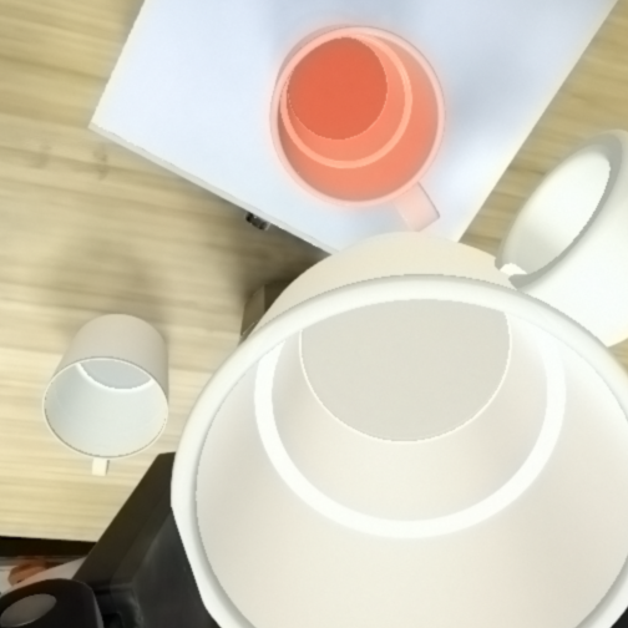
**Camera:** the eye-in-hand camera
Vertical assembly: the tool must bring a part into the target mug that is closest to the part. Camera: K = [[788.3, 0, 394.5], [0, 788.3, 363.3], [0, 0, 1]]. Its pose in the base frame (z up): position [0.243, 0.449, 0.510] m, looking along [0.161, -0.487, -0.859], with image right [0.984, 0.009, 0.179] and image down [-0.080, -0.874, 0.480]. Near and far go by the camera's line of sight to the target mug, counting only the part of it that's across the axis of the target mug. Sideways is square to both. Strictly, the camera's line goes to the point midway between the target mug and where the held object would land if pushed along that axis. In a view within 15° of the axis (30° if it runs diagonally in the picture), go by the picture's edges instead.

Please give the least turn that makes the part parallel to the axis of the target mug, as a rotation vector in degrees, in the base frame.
[8, 9, 0]
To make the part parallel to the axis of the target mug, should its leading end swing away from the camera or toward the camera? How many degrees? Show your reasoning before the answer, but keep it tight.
Leading end at [405, 344]
50 mm back along its center line: [414, 458]
If it were straight, that would be at [468, 497]
The difference has a component of 53.7 px toward the camera
At about 5.32 px/mm, that's 53.7 / 5.32 = 10.1 mm
Its rear end leans asin(10.1 / 50) = 12° that way, so its leading end points away from the camera
So: Toward, 12°
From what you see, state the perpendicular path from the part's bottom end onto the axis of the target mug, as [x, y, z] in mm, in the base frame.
[10.9, 14.0, 0.0]
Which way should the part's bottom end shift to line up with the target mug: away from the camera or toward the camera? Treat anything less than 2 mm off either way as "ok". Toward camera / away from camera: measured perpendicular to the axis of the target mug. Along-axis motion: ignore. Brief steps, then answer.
Leading end at [405, 344], target mug at [359, 122]
Gap along the axis ≈ 141.3 mm
Pushed straight in, it lands at [330, 163]
Its miss has a component of 21.8 px away from the camera
Scale that way ≈ 2.83 px/mm
Offset = 21.8 / 2.83 = 7.7 mm
So: Toward
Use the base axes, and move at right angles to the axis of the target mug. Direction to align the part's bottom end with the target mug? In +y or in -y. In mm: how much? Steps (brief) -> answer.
Move right ≈ 16.0 mm, along [0.90, 0.45, 0.00]
Move away from the camera ≈ -7.7 mm, along [0.45, -0.90, 0.00]
y: 16.0 × 0.45 + -7.7 × -0.9 = 14.1 mm
So: +y, 14.1 mm
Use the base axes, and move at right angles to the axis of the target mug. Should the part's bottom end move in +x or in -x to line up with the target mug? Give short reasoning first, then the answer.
Move right ≈ 16.0 mm, along [0.90, 0.45, 0.00]
Move away from the camera ≈ -7.7 mm, along [0.45, -0.90, 0.00]
x: 16.0 × 0.9 + -7.7 × 0.45 = 10.9 mm
So: +x
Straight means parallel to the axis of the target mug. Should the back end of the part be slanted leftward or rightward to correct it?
It should be slanted rightward.
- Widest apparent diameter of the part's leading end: 229 px
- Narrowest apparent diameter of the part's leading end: 215 px
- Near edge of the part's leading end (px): [352, 242]
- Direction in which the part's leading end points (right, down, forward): [-0.02, -0.36, 0.93]
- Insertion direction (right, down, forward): [-0.18, -0.48, 0.86]
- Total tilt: 13°
